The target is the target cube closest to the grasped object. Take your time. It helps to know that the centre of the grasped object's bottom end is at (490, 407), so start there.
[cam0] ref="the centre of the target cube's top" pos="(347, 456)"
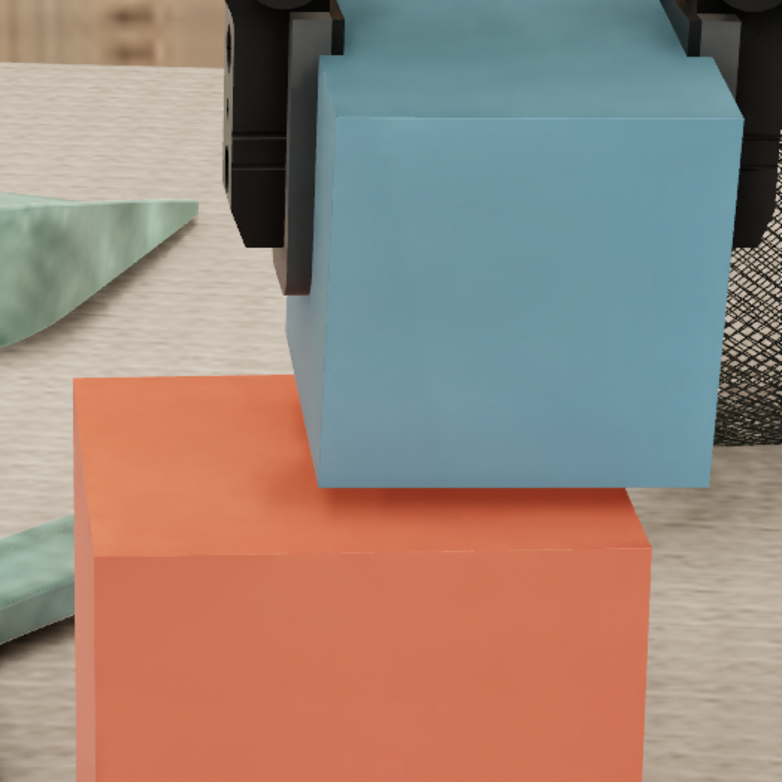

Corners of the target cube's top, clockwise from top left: (69, 377), (574, 369), (654, 543), (92, 553)
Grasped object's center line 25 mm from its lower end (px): (501, 231)
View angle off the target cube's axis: 71°
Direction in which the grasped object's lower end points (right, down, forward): [-0.03, 0.91, 0.41]
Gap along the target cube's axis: 6 mm
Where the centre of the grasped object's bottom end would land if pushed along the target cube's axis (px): (488, 448)

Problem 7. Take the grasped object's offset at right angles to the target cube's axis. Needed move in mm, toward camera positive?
4 mm

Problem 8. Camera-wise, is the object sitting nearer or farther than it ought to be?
farther

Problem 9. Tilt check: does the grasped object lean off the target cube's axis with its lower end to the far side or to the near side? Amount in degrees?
Far side, 5°

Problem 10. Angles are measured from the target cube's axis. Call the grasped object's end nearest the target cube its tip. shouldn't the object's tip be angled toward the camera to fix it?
yes

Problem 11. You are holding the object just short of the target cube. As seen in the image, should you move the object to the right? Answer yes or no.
No

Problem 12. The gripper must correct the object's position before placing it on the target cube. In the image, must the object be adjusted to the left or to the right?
To the left

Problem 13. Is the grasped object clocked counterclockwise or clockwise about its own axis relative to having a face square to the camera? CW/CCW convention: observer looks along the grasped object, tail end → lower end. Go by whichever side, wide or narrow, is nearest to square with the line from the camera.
Counterclockwise
